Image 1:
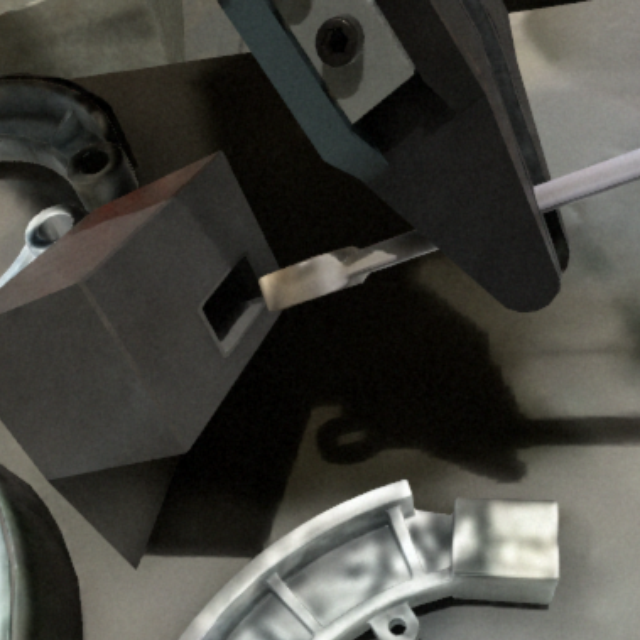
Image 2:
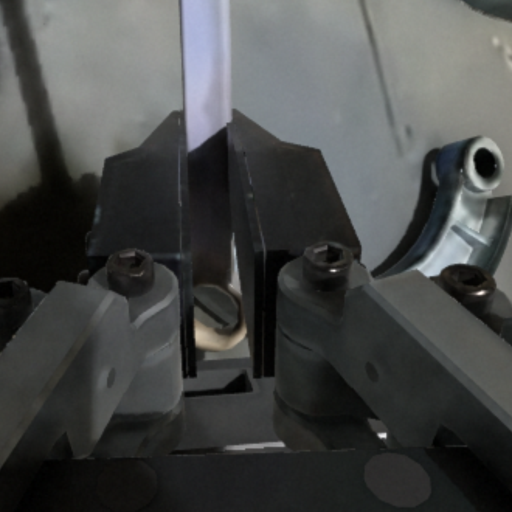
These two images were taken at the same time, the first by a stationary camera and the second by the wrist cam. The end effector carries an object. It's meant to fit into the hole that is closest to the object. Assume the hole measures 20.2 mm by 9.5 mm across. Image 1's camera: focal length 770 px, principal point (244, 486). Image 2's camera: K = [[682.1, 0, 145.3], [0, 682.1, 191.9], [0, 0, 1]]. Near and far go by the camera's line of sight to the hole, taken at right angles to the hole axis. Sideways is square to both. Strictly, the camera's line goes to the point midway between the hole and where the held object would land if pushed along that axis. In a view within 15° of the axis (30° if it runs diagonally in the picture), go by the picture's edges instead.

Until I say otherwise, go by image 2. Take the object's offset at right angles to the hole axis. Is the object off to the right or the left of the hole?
It's off to the right.
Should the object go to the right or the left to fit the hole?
It should go to the left.
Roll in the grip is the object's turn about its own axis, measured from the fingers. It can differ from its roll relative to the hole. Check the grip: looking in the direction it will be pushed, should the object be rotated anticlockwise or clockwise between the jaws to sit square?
It should be rotated anticlockwise between the jaws.
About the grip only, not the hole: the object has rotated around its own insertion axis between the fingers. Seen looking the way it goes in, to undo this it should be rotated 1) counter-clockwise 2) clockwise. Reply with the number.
1
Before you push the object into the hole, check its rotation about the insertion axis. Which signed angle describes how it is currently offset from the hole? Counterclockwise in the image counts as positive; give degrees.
-21°
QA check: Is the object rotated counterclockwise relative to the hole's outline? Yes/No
No
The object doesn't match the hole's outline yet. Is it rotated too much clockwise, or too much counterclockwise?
It's rotated too much clockwise.
